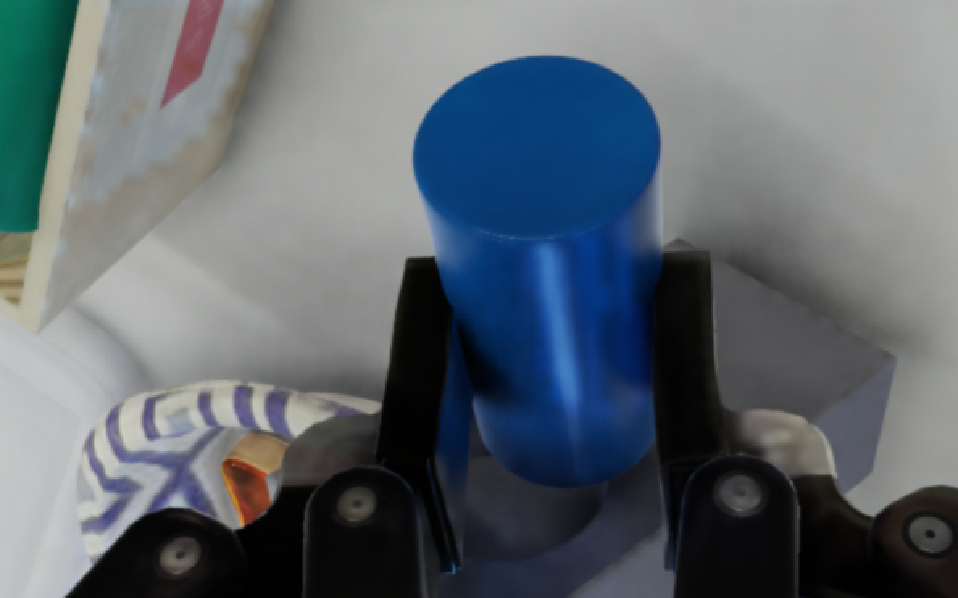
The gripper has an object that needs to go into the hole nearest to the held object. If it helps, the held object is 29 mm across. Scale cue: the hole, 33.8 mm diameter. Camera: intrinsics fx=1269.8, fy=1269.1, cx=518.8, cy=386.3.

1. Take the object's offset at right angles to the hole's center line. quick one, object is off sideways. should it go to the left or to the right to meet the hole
to the left
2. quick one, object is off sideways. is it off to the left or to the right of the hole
to the right
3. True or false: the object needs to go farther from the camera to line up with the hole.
False
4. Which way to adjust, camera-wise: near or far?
Near.
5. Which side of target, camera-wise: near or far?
Far.
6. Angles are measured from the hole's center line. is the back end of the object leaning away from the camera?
no
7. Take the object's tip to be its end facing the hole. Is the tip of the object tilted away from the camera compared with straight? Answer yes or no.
yes
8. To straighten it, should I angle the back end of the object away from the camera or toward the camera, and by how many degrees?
Away from the camera, 17 degrees
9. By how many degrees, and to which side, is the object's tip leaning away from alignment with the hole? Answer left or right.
5 degrees, right
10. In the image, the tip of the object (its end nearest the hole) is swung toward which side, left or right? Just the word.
right
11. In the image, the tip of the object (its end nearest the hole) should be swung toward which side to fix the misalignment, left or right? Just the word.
left
